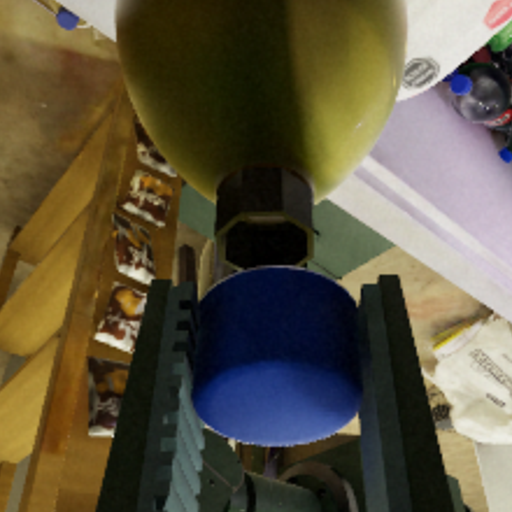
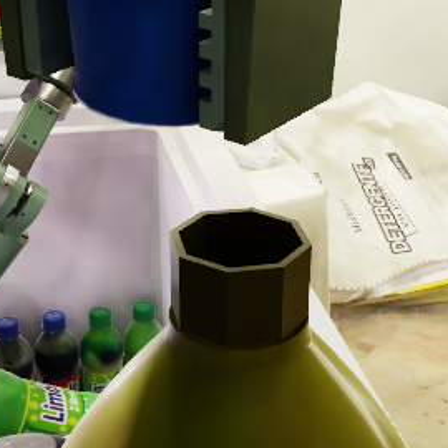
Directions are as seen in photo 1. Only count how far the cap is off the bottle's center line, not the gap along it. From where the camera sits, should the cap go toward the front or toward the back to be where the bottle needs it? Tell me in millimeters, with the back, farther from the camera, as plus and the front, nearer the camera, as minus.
+13.3 mm

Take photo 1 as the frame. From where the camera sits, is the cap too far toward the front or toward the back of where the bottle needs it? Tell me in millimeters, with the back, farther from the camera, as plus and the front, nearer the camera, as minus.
-13.3 mm

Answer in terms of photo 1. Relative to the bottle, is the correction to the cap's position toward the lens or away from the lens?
Away from the lens

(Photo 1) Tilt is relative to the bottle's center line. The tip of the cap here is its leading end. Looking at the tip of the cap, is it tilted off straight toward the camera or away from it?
Away

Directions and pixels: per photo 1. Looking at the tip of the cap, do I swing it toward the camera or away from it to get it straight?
Toward

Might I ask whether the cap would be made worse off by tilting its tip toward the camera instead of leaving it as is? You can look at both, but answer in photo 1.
No

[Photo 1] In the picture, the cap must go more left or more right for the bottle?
More left
